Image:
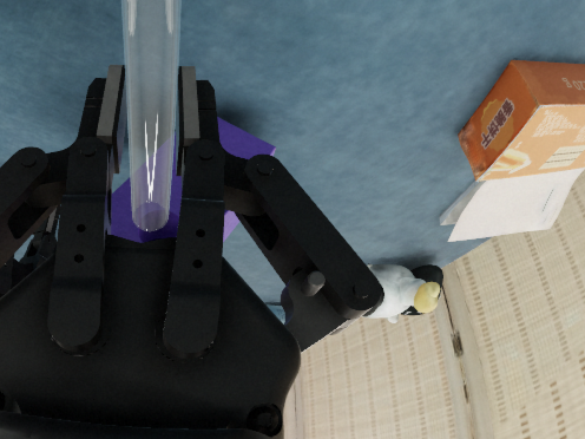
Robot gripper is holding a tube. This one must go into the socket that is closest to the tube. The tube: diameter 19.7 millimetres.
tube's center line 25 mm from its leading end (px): (150, 192)
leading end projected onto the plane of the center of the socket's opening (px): (150, 221)
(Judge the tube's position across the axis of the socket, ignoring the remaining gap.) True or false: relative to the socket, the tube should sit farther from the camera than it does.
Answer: False
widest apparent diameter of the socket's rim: 46 px
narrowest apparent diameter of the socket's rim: 39 px
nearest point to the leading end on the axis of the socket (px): (160, 223)
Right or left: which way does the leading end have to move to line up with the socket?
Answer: right
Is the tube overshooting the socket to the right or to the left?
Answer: left
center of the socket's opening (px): (160, 229)
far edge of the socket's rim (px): (160, 209)
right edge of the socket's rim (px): (183, 228)
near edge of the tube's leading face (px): (149, 231)
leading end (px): (150, 216)
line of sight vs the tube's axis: 29°
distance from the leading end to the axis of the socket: 7.5 mm
